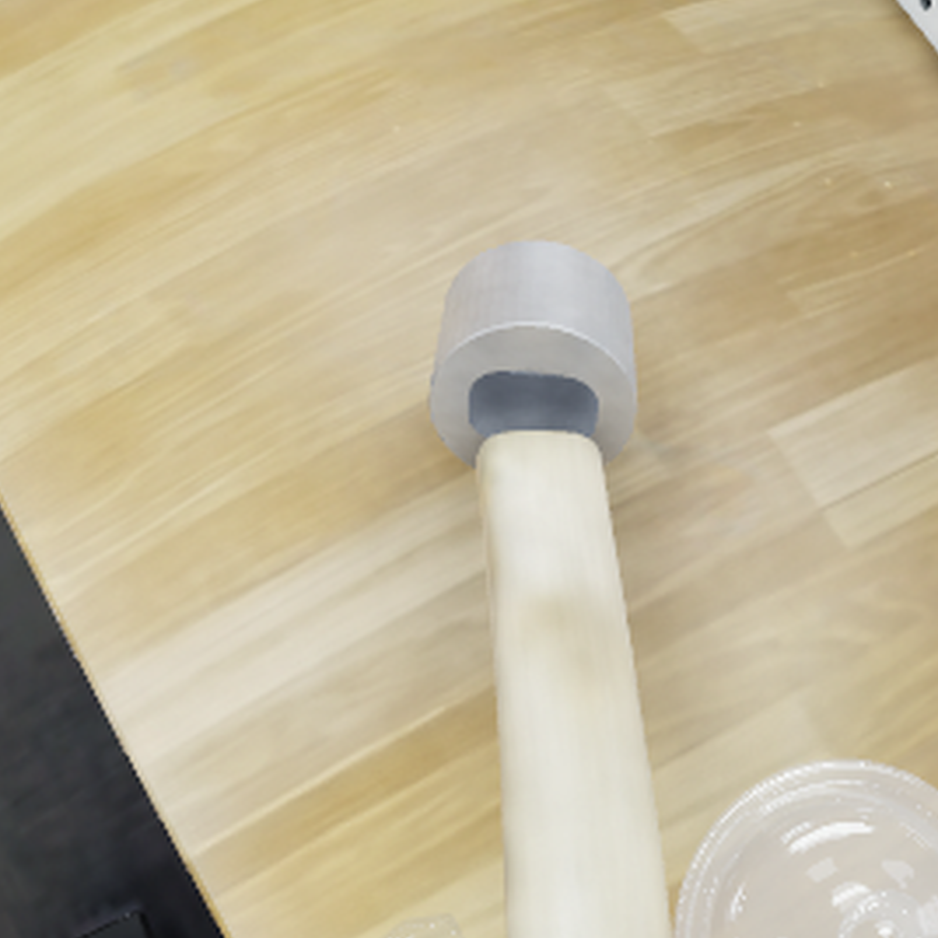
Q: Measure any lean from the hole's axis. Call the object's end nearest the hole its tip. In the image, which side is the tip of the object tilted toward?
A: Left
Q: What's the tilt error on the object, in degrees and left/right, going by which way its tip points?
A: 7.3° left
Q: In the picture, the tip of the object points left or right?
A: left
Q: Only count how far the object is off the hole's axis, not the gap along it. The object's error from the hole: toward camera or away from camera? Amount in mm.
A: Away from camera, 11.9 mm.
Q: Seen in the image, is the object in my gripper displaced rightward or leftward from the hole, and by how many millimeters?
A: Rightward, 1.5 mm
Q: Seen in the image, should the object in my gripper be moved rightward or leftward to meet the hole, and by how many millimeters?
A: Leftward, 1.5 mm
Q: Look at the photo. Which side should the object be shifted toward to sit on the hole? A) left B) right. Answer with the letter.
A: A
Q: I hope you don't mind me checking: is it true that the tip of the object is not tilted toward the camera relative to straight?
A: No
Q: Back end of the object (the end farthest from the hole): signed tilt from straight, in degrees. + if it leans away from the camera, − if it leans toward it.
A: 5.4°
